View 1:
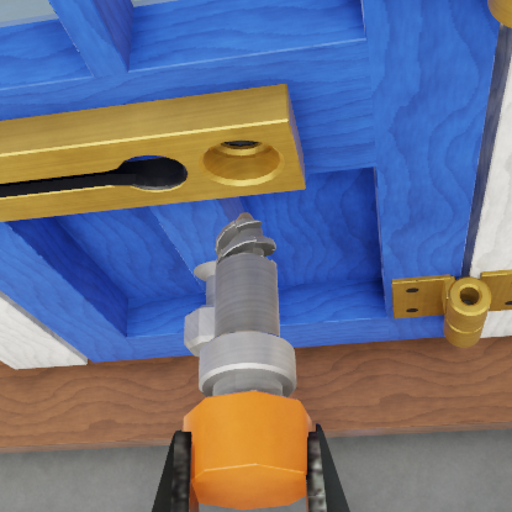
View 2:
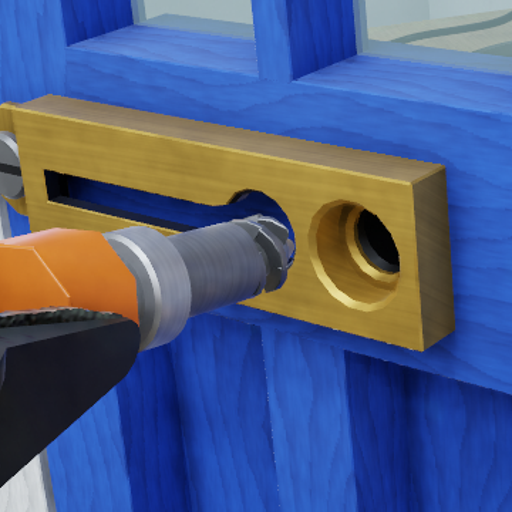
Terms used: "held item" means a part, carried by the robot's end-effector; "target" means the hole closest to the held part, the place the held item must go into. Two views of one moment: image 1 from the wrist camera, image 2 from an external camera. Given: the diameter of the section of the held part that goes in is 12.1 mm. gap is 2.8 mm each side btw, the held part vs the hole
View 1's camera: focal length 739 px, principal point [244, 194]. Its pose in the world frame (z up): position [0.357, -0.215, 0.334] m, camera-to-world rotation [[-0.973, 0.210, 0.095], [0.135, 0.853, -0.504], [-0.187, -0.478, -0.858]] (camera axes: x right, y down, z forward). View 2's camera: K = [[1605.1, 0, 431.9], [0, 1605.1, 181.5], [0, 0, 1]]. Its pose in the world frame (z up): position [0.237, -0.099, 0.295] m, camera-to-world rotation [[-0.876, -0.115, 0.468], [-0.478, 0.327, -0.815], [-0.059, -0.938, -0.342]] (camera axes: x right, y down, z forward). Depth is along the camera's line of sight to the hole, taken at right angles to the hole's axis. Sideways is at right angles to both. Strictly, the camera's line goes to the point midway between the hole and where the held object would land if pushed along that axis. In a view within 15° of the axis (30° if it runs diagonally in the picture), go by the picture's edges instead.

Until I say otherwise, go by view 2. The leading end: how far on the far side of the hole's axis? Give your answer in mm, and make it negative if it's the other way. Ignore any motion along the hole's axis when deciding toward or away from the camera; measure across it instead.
-6.5
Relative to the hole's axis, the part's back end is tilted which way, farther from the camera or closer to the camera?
closer
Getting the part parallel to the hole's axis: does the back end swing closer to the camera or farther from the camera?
farther
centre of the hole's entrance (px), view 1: [241, 162]
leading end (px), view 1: [245, 214]
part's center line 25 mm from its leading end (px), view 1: [246, 321]
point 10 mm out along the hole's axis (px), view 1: [242, 201]
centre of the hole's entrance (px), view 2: [355, 255]
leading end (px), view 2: [289, 245]
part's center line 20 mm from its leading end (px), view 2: [202, 270]
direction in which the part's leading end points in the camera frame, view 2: [0.56, -0.14, 0.82]
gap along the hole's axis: 18.2 mm
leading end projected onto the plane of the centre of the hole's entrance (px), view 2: [361, 208]
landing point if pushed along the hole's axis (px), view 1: [243, 140]
